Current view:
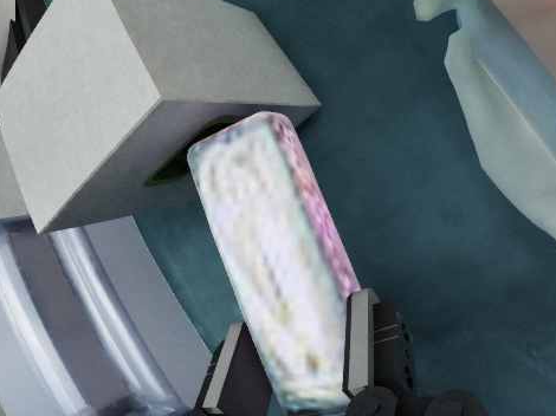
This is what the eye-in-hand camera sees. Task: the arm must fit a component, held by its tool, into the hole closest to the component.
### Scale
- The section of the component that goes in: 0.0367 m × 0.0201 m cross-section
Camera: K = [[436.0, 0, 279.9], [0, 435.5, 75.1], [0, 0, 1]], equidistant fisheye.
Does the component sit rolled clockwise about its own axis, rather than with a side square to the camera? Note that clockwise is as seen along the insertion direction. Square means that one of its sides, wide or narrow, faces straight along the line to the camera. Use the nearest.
No
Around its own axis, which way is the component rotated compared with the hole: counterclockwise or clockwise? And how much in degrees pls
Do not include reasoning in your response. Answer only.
7° clockwise
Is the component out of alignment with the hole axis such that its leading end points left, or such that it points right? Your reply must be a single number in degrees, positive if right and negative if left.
12
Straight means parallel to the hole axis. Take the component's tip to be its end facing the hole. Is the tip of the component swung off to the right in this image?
Yes.
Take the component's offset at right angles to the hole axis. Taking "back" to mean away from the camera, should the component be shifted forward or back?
back
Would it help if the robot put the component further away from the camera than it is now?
Yes
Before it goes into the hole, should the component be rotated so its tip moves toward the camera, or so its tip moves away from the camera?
It should be rotated so its tip moves away from the camera.
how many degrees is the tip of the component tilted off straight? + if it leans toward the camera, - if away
+6°
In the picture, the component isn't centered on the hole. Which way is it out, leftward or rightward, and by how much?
Rightward, 16 mm
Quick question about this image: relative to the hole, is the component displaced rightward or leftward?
It's displaced rightward.
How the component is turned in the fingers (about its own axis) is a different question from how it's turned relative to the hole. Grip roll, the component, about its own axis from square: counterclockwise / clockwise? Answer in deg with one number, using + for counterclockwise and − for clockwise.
0
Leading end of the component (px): [234, 128]
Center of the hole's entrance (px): [195, 152]
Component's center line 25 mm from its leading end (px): [260, 198]
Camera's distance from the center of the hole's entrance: 16.5 cm
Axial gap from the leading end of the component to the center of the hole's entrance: 5 mm
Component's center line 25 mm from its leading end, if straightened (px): [274, 190]
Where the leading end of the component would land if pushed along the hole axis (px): [226, 115]
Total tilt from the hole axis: 13°
